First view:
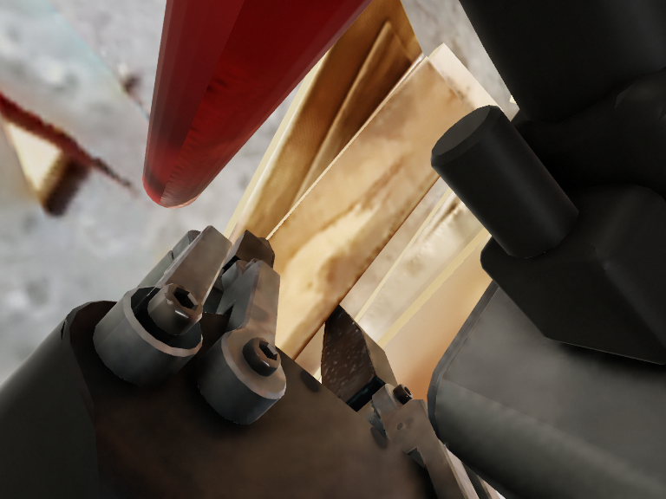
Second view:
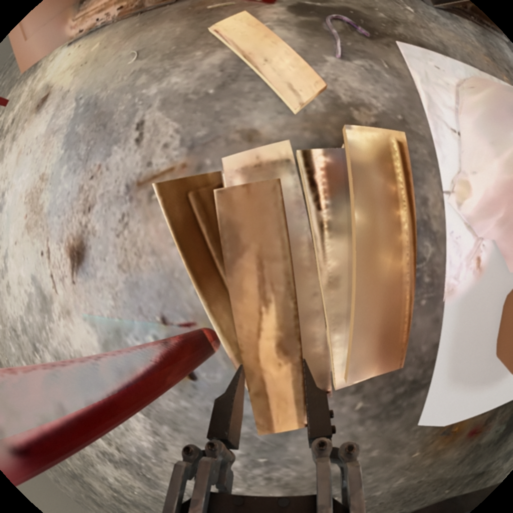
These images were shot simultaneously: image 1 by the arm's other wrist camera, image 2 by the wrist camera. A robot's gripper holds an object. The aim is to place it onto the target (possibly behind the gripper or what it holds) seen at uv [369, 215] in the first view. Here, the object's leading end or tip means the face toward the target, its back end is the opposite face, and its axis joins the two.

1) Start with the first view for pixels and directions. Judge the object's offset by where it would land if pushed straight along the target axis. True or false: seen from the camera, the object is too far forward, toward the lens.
True

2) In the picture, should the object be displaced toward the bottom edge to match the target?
No

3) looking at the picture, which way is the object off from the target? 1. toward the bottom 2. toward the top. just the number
1
